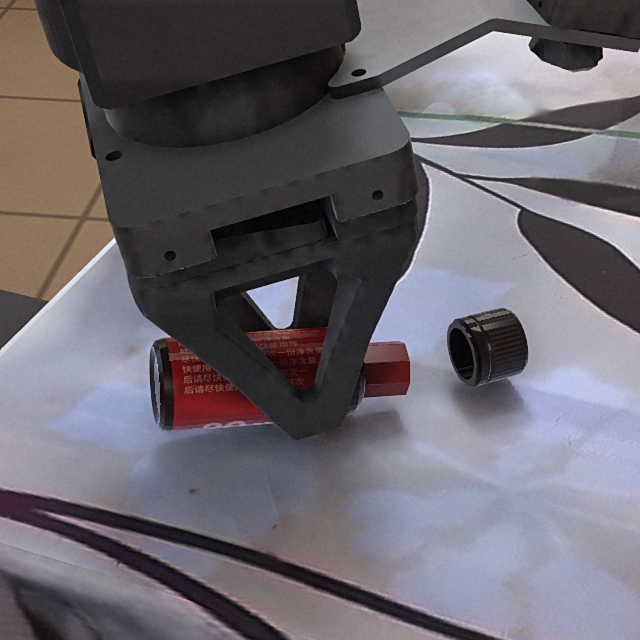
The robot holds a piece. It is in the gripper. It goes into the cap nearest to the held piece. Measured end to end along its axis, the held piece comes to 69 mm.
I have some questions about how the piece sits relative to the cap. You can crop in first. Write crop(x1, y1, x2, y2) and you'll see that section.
crop(260, 220, 560, 520)
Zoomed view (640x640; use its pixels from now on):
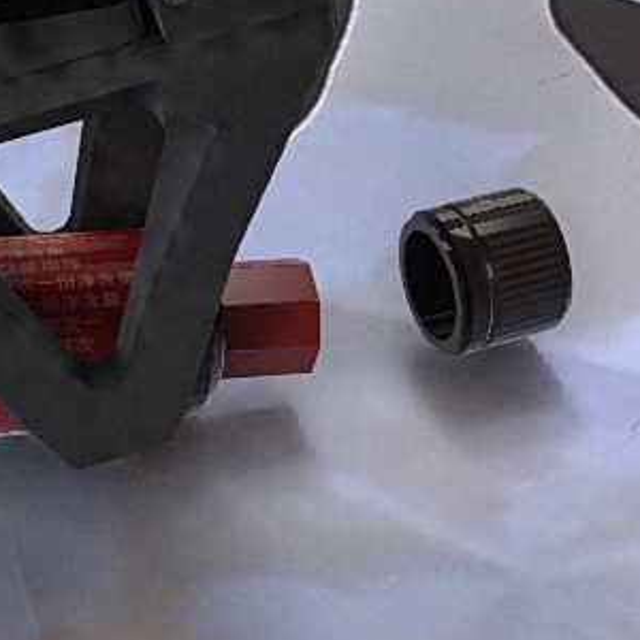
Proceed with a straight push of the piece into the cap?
No. Tilt the piece's back end 10 degrees toward the bottom of the picture and 3 degrees nearer to the camera, pivoting on its leading end. Then slide it straight in.
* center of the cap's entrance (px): [430, 285]
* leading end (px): [304, 315]
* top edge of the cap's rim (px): [415, 229]
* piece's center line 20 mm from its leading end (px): [155, 325]
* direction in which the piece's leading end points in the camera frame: [0.97, -0.06, 0.24]
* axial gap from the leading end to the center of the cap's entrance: 18.2 mm
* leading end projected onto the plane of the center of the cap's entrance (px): [429, 282]
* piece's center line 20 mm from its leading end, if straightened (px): [162, 352]
